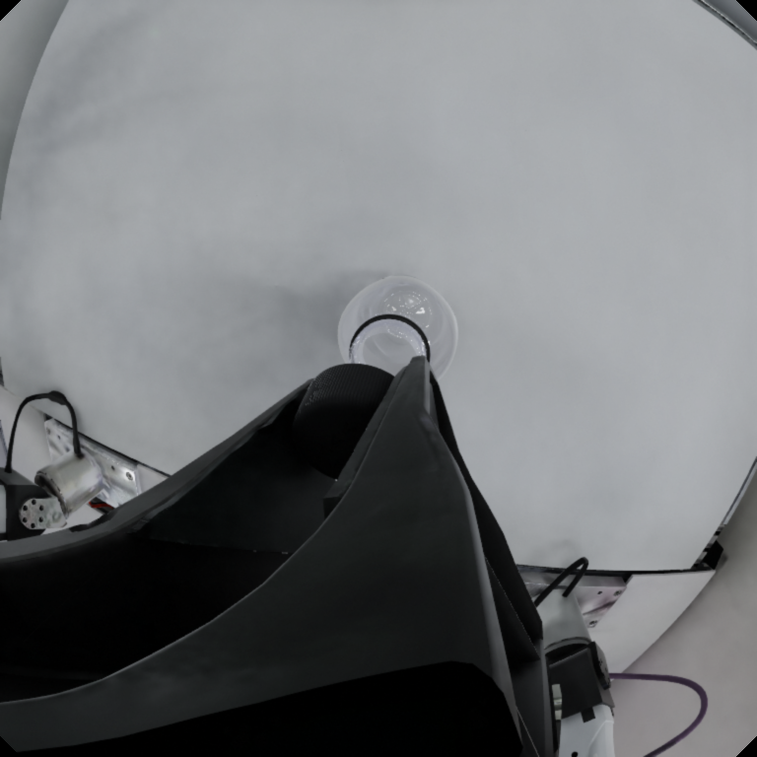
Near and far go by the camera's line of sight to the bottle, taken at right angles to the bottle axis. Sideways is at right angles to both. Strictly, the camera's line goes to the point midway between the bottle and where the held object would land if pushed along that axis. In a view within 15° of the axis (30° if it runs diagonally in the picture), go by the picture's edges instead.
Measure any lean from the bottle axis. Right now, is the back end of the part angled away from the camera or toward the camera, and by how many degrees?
Away from the camera, 19 degrees

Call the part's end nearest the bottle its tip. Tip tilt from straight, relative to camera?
19° toward the camera.

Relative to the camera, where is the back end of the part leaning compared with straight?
Away from the camera

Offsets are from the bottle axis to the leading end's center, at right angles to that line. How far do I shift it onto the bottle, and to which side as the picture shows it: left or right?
1.7 mm to the right

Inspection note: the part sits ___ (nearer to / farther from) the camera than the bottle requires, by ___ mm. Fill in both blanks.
Farther from, 6.1 mm
